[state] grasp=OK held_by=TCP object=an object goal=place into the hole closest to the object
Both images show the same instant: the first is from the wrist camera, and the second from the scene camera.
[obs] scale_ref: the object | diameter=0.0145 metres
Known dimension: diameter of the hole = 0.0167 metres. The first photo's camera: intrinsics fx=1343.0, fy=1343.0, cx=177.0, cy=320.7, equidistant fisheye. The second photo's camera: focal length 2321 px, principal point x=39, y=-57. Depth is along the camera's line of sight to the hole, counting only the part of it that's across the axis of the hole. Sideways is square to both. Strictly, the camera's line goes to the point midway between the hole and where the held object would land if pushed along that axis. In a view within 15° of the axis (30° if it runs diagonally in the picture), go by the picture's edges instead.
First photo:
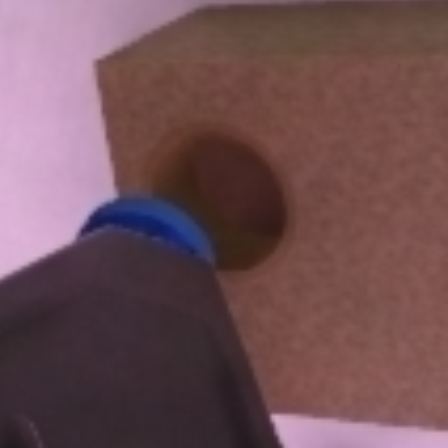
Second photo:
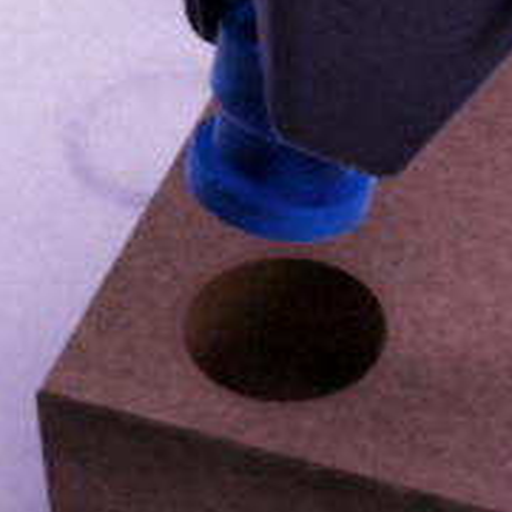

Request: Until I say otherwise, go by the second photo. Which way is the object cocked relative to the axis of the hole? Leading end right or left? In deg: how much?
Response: 11.6° left
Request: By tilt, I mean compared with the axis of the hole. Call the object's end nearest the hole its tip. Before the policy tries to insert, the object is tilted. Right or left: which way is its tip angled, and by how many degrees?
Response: Left, 11.6 degrees
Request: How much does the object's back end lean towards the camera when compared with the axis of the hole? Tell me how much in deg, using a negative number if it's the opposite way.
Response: -6.4
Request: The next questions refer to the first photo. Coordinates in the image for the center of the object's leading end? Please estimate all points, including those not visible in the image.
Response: x=147, y=255
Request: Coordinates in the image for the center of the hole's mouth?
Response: x=217, y=203
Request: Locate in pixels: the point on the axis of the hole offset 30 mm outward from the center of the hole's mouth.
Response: x=78, y=315
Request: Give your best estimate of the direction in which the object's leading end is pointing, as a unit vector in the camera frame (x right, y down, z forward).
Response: [0.27, -0.56, 0.79]
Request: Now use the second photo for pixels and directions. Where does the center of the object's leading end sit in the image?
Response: x=275, y=189
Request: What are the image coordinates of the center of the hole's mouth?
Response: x=284, y=327
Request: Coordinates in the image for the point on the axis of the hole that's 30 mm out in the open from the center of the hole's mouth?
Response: x=272, y=38
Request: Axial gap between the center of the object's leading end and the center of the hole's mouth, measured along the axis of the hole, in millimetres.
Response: 15 mm
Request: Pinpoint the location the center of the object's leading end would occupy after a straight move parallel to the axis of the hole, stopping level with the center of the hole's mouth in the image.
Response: x=281, y=331
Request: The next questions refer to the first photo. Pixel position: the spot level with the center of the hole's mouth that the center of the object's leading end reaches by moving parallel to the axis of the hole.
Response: x=213, y=202
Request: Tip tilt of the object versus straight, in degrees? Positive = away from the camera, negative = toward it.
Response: +3.3°
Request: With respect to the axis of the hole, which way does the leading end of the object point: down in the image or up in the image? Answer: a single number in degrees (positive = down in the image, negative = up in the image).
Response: -12.8
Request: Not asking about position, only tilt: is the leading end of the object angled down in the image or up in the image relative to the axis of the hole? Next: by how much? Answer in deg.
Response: 12.8° up
